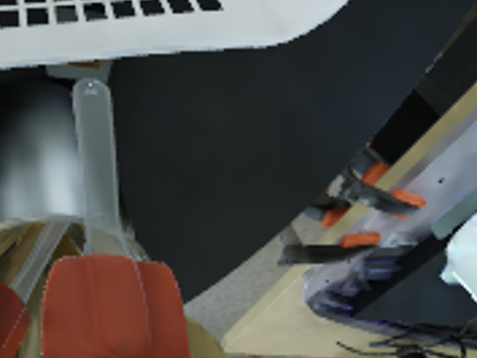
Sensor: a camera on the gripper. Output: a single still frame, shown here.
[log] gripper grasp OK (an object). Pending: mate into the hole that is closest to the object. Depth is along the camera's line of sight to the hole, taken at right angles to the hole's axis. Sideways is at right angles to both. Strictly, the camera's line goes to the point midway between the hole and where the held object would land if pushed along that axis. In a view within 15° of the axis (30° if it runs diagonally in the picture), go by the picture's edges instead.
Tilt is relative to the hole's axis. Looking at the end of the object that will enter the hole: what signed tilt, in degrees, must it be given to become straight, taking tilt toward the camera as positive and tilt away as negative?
6°

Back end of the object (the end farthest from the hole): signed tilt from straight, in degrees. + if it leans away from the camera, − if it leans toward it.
-6°

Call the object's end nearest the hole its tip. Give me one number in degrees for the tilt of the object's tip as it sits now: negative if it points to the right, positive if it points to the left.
-4°
